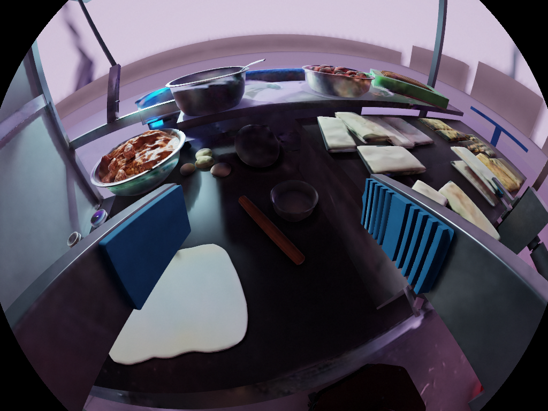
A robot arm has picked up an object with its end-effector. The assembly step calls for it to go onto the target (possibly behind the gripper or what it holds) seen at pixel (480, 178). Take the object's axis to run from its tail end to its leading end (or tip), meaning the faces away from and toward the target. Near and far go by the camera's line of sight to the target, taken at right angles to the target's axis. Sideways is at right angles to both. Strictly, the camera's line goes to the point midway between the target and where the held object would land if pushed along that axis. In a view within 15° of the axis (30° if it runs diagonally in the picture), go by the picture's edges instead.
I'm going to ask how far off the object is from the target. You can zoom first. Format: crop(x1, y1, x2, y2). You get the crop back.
crop(410, 140, 510, 240)
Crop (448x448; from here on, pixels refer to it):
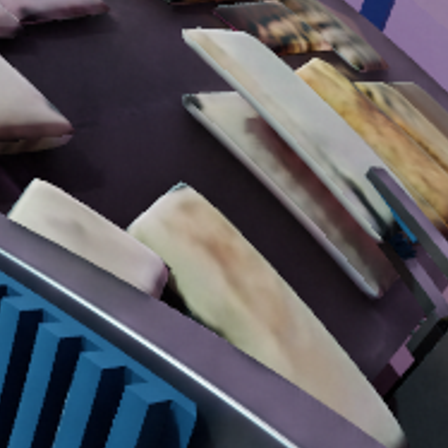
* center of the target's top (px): [314, 170]
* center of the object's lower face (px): [303, 131]
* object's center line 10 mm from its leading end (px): [311, 118]
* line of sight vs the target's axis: 71°
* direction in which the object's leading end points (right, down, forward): [0.01, 0.68, 0.73]
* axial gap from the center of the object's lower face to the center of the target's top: 22.8 mm
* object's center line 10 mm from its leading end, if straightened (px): [311, 118]
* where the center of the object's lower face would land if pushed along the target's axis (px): [286, 162]

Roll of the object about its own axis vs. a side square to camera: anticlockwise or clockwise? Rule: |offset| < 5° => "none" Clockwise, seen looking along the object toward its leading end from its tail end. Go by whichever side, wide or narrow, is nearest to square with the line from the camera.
clockwise

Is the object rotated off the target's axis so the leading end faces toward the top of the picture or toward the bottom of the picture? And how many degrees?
0°

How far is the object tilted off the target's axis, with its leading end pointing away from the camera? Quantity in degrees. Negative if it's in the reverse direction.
-1

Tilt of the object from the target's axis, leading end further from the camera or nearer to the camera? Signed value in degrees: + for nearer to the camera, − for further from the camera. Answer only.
+1

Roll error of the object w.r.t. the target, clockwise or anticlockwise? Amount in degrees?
clockwise, 6°

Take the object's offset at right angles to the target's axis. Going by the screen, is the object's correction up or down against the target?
The correction is down on the screen.

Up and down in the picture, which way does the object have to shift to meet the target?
Down

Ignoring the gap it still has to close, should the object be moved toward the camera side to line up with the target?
No

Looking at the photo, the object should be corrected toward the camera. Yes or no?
No
